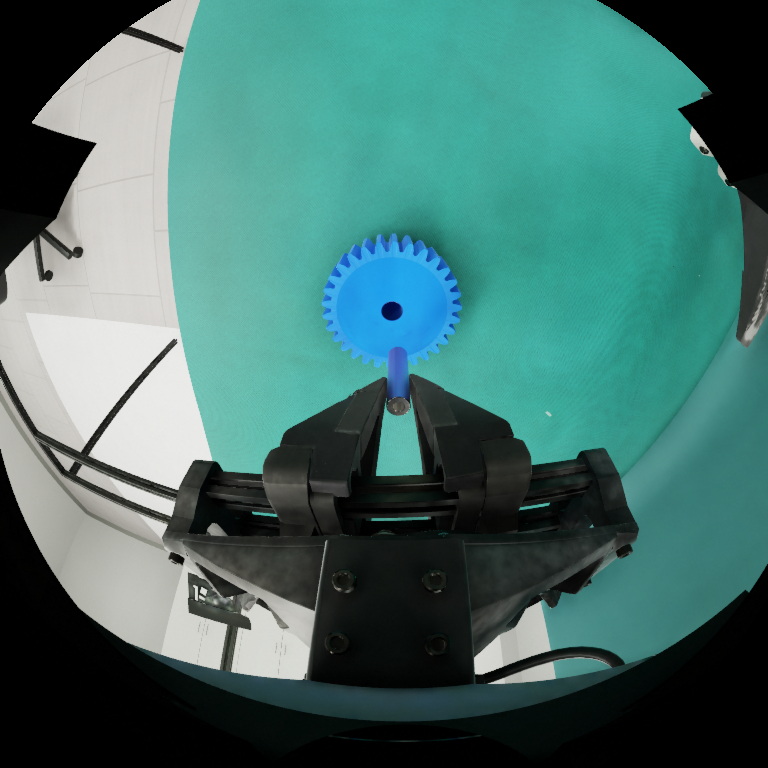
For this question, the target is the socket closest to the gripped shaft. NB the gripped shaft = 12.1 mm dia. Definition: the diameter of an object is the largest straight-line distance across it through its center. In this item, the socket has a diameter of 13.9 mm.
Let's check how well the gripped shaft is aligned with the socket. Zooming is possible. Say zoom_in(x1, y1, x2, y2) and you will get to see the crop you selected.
zoom_in(310, 240, 470, 400)
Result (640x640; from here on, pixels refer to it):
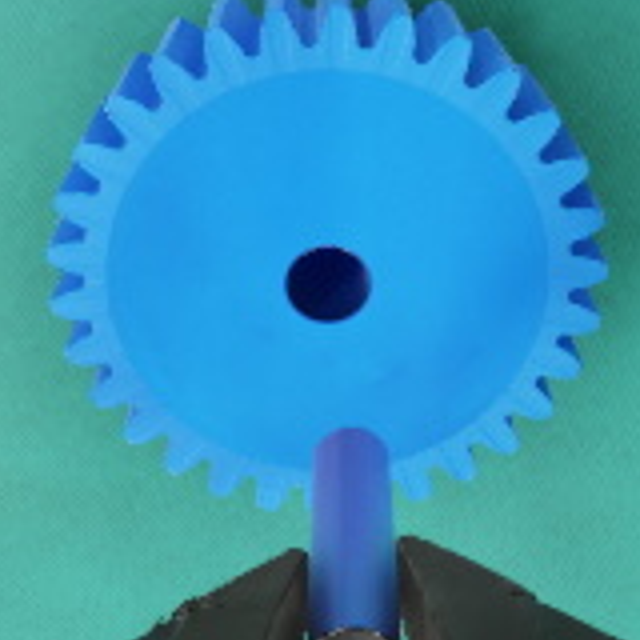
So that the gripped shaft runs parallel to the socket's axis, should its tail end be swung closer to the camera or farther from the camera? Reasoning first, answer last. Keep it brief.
Leading end at [351, 459]
30 mm back along its center line: [352, 562]
If it were straight, that would be at [357, 575]
The difference has a component of 12.0 px closer to the camera
At about 5.68 px/mm, that's 12.0 / 5.68 = 2.1 mm
Its tail end leans asin(2.1 / 30) = 4° that way, so its leading end points farther from the camera
=> farther
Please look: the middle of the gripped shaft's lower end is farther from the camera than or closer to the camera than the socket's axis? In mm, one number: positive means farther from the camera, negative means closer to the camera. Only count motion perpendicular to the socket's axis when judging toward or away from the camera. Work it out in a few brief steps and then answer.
Leading end at [351, 459], socket at [328, 285]
Gap along the axis ≈ 27.7 mm
Pushed straight in, it lands at [346, 376]
Its miss has a component of 92.4 px farther from the camera
Scale that way ≈ 5.08 px/mm
Offset = 92.4 / 5.08 = 18.2 mm
=> 18.2
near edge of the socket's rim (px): [326, 247]
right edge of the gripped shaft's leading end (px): [389, 458]
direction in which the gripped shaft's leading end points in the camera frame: [0.03, -0.56, 0.83]
